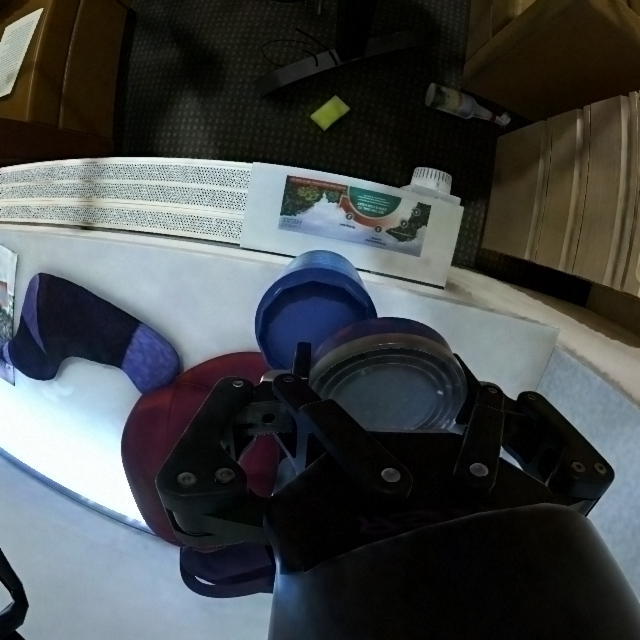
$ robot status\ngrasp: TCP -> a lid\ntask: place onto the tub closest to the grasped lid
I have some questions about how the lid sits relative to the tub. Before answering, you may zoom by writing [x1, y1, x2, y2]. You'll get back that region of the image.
[230, 170, 560, 500]
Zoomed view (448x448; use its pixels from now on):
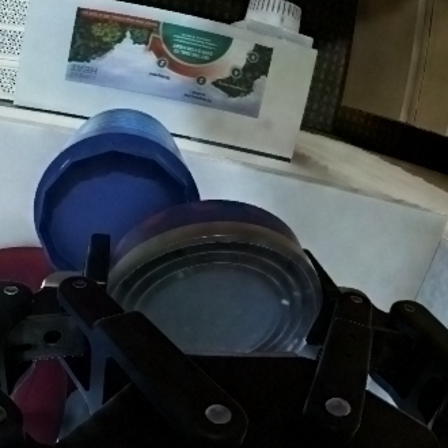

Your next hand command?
Tilt the lid's tail end 3° right and 13° to the near side, pivoting on its leading end. Shift the lid 31 mm left and 16 mm to the near side. Then slide it straight on.

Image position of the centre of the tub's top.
(115, 227)

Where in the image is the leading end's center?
(206, 286)

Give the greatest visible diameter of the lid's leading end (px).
202 px

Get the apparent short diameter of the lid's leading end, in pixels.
148 px

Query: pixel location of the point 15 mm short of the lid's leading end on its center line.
(210, 317)

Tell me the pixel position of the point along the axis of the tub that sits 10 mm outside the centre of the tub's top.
(114, 237)

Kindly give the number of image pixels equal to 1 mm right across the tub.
2.5

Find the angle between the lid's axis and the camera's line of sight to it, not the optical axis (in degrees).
44°

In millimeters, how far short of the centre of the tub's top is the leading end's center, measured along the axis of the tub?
28 mm

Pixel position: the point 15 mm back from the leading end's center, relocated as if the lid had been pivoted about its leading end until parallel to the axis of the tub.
(213, 309)

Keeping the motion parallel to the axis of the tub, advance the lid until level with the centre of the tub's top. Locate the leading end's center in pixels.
(195, 252)
